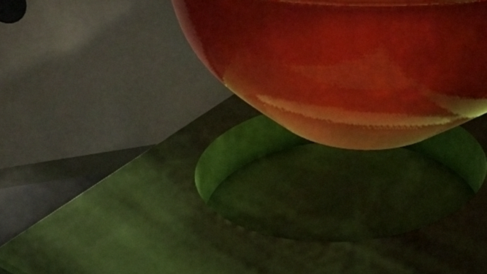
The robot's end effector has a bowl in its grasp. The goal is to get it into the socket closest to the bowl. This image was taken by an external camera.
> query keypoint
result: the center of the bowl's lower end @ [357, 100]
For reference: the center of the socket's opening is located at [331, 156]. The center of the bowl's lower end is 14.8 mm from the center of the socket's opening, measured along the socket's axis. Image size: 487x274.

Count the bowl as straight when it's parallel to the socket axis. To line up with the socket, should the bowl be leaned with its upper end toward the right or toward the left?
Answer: Its upper end should be leaned toward the left.

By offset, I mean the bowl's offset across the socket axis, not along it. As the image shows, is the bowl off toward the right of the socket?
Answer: Yes

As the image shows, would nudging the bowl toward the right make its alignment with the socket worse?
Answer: Yes

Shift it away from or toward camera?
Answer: Toward

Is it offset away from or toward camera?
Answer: Away

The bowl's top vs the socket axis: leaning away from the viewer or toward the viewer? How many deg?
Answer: 7° toward
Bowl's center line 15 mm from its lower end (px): [361, 51]
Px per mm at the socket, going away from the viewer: 1.7
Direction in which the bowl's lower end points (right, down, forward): [0.09, 0.81, 0.58]
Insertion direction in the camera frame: [0.16, 0.87, 0.46]
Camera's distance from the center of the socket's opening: 16.1 cm
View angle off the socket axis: 61°
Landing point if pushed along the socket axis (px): [359, 147]
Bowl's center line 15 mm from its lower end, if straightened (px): [356, 49]
